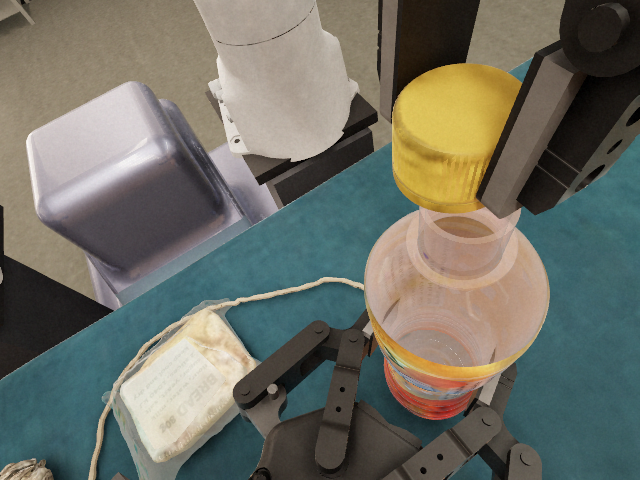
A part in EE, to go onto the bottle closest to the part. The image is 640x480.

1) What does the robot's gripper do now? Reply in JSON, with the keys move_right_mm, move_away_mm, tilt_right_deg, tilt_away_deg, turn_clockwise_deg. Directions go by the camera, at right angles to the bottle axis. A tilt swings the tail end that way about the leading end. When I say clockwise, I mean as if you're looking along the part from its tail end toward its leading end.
{"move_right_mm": 6.2, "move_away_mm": -7.0, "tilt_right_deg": 0, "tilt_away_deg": 1, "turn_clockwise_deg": 0}

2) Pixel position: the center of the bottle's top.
(468,202)

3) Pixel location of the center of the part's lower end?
(451,165)

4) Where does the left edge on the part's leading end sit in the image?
(394,158)

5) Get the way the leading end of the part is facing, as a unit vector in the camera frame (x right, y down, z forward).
[0.19, 0.48, 0.85]

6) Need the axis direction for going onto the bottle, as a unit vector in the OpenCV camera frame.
[0.20, 0.50, 0.84]

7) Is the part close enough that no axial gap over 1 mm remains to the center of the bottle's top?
no

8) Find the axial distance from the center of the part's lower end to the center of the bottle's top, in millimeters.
5.8

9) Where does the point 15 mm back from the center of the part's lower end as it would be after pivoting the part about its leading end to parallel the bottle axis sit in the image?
(457,121)

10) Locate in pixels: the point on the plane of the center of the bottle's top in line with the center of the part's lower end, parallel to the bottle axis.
(448,179)

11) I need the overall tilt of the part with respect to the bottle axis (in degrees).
1
